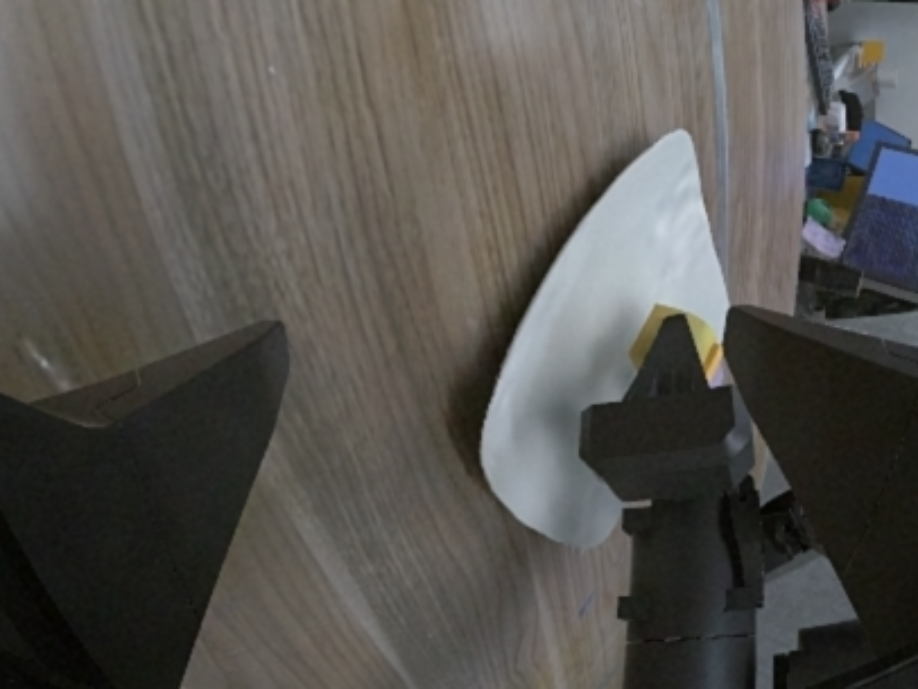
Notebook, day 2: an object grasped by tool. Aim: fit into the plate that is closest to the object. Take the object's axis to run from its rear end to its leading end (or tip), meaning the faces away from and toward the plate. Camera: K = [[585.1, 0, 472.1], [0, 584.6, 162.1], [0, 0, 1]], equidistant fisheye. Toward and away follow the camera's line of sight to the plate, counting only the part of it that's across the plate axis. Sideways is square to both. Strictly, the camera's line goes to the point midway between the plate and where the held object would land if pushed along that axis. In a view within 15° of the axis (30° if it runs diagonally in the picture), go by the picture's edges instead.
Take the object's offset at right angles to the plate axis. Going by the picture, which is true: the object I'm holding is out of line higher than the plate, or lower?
higher
